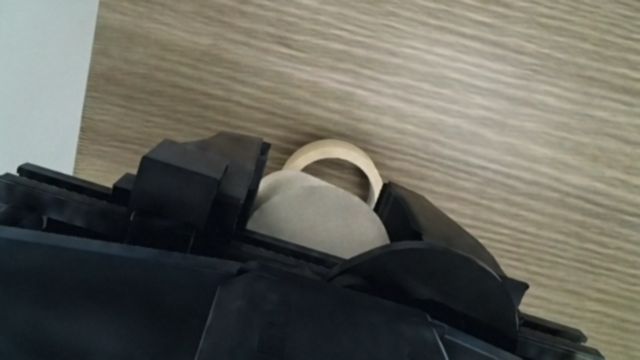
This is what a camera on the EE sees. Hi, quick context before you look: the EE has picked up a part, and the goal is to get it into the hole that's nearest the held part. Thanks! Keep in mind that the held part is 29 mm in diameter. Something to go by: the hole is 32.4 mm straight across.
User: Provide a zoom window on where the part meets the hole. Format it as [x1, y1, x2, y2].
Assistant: [90, 10, 440, 360]
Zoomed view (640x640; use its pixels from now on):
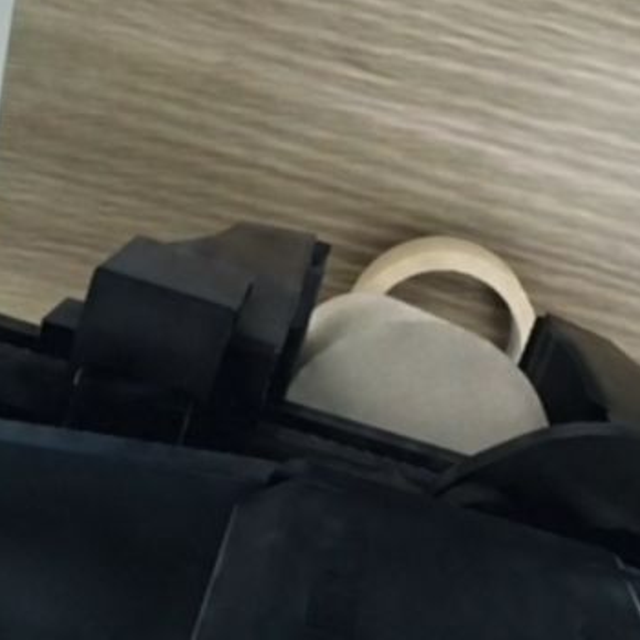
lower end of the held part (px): (363, 368)
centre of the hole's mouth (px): (441, 347)
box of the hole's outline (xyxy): [362, 271, 519, 420]
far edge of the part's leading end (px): (370, 444)
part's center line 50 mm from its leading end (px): (382, 406)
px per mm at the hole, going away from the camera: 4.6
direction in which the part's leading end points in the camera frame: [-0.11, -0.05, 0.99]
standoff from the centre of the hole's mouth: 17 mm
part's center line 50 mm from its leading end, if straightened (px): (357, 489)
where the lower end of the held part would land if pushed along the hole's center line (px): (364, 340)
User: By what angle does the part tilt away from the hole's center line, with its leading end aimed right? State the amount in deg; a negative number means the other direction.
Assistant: -4.9
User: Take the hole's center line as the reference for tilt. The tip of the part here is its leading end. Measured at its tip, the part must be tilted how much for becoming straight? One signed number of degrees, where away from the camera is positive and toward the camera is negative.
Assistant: -13.3°
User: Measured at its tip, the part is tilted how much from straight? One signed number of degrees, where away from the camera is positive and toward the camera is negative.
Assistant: +13.3°
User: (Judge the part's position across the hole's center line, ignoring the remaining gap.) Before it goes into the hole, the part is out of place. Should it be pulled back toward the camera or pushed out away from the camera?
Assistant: Pushed out
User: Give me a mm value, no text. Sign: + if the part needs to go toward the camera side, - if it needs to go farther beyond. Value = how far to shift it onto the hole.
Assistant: -3
